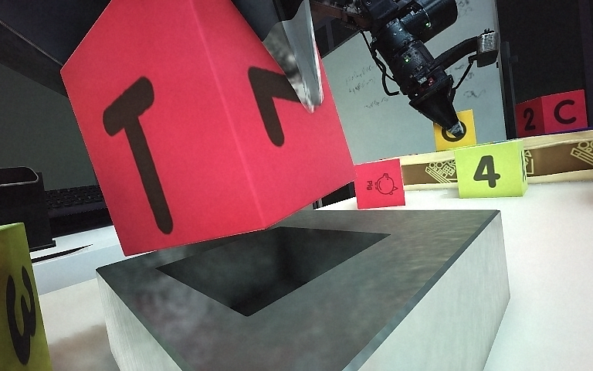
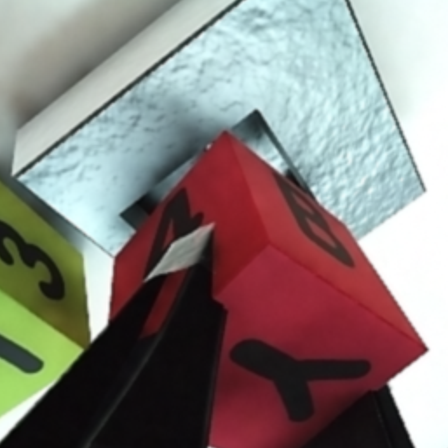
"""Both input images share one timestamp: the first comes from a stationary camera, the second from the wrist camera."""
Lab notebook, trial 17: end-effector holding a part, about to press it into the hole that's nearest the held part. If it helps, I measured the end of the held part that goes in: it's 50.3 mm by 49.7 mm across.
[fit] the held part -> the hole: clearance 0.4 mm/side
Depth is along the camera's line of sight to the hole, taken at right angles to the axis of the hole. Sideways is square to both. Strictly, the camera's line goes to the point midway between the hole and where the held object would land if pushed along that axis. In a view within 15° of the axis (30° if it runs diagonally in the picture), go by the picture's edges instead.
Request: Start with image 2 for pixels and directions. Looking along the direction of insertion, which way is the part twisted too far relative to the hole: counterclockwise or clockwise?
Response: counterclockwise
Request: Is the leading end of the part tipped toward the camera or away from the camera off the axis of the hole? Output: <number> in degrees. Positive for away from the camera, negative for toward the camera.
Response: 6
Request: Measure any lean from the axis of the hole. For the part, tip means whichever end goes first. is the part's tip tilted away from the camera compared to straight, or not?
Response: yes
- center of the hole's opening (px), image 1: (271, 251)
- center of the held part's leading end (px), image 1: (252, 214)
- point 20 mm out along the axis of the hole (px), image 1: (260, 185)
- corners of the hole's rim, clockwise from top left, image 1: (154, 268), (280, 226), (391, 234), (247, 317)
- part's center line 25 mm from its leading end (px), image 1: (225, 132)
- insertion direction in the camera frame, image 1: [0.15, 0.99, 0.05]
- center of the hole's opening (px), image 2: (232, 215)
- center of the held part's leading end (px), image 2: (232, 240)
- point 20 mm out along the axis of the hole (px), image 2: (253, 253)
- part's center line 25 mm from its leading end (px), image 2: (248, 295)
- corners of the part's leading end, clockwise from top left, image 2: (224, 128), (345, 224), (239, 324), (112, 256)
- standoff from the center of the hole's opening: 11.9 mm
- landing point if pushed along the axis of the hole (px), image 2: (221, 218)
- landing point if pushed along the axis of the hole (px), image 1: (258, 254)
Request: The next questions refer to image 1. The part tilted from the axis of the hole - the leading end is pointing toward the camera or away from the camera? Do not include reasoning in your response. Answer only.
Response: toward
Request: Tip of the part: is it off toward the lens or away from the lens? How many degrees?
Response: Toward the lens, 2°
